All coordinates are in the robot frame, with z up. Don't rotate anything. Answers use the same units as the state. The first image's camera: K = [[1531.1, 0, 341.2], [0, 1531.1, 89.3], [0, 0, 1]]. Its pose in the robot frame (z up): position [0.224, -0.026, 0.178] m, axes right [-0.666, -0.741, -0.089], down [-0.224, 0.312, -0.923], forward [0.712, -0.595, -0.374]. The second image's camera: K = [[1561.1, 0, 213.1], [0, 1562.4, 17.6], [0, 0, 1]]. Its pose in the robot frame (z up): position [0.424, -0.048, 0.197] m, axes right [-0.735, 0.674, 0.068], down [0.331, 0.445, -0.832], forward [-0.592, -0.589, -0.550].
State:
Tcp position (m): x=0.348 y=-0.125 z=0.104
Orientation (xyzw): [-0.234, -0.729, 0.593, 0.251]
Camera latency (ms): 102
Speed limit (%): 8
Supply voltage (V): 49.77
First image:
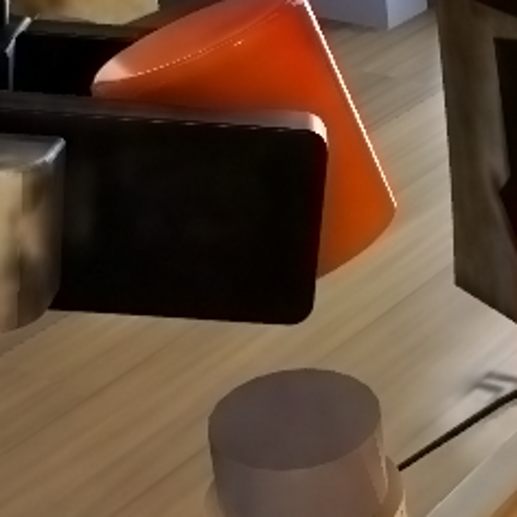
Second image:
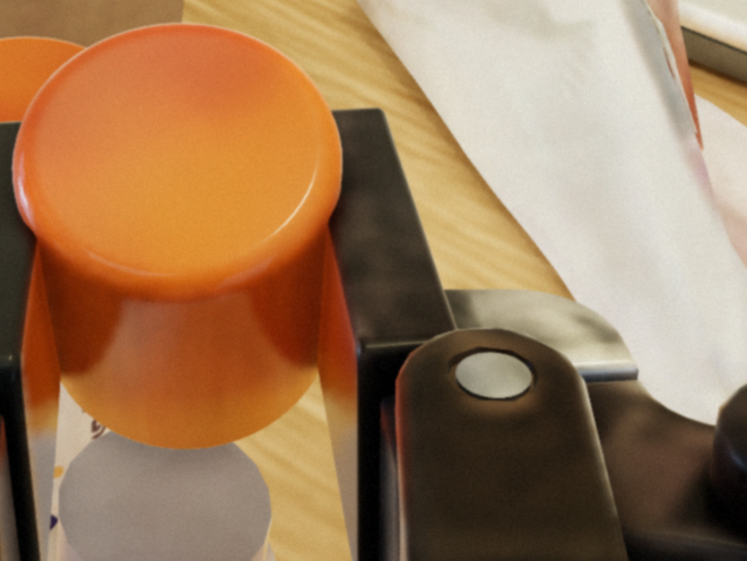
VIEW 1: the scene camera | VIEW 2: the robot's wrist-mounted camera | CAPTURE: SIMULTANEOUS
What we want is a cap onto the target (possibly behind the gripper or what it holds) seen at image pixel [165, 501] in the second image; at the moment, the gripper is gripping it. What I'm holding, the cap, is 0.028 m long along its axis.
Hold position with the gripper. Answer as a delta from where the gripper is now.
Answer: x=0.000 y=0.000 z=0.000

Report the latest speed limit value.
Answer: 8%

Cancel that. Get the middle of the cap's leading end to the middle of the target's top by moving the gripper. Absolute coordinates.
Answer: x=0.350 y=-0.124 z=0.081
